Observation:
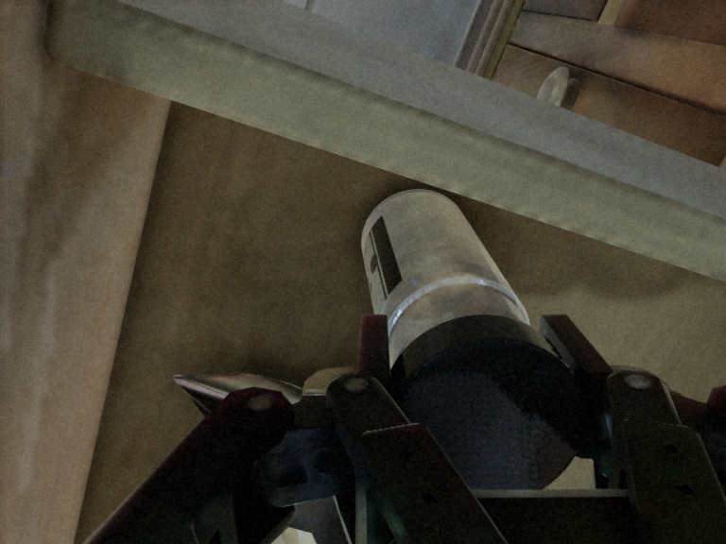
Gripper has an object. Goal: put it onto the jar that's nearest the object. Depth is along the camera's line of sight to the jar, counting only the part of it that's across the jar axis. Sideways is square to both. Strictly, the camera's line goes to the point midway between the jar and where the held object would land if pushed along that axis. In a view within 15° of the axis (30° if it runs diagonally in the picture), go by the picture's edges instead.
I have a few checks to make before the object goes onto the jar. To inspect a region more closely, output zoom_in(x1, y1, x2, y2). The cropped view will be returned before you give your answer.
zoom_in(300, 210, 600, 510)
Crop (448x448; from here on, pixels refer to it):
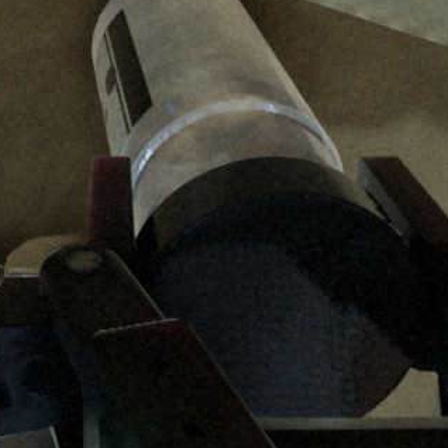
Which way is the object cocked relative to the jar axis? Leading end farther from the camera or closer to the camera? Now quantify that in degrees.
6° farther
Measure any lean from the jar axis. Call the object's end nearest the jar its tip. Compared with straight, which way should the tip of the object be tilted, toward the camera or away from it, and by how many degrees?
Toward the camera, 6°
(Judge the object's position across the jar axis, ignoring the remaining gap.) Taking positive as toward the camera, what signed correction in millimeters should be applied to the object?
-3.2 mm
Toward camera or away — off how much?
3.2 mm toward the camera.
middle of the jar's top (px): x=250, y=240
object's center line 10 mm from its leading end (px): x=276, y=318
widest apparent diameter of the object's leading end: 279 px
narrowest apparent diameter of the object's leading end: 235 px
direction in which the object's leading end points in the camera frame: [-0.03, -0.35, 0.94]
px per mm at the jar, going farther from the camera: 4.5
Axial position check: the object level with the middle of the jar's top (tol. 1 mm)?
no
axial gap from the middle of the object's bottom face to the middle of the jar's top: 15.0 mm
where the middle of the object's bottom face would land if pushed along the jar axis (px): x=241, y=228
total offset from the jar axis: 3.3 mm
